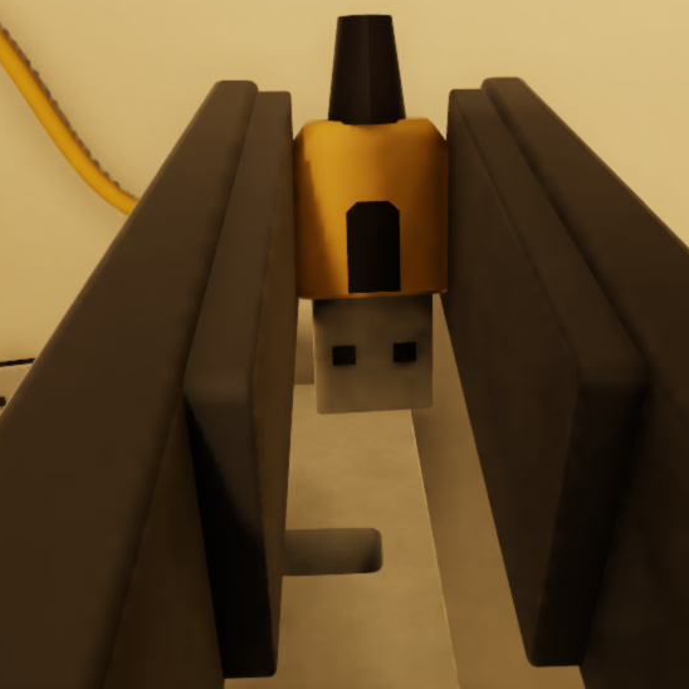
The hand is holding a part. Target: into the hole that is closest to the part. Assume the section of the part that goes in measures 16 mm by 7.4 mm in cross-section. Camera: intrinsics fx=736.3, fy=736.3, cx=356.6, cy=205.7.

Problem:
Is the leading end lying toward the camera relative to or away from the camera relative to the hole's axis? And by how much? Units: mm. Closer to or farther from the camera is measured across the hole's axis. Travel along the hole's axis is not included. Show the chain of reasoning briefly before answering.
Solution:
Leading end at (373, 402), hole at (320, 551)
Gap along the axis ≈ 34.3 mm
Pushed straight in, it lands at (376, 661)
Its miss has a component of 112.2 px toward the camera
Scale that way ≈ 6.16 px/mm
Offset = 112.2 / 6.16 = 18.2 mm
Final answer: toward, 18.2 mm
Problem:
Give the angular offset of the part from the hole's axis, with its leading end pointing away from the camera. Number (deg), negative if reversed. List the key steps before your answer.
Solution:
If it were straight, the part would be seen about 59° from end-on
It's seen about 65° from end-on
Its back end leans 65 - 59 = 6° away from the camera, so its leading end points toward the camera
Final answer: -6
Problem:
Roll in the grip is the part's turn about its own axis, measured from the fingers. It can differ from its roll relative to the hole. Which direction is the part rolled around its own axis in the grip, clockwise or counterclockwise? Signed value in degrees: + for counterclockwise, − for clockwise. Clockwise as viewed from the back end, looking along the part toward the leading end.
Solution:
3
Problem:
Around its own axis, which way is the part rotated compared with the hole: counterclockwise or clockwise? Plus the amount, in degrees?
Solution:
counterclockwise, 3 degrees
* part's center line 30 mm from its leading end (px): (366, 112)
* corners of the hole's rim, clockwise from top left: (260, 530), (380, 526), (384, 573), (253, 577)
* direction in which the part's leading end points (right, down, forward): [0.03, 0.99, 0.17]
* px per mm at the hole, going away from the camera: 5.2
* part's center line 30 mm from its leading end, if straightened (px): (370, 116)
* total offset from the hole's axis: 19.5 mm
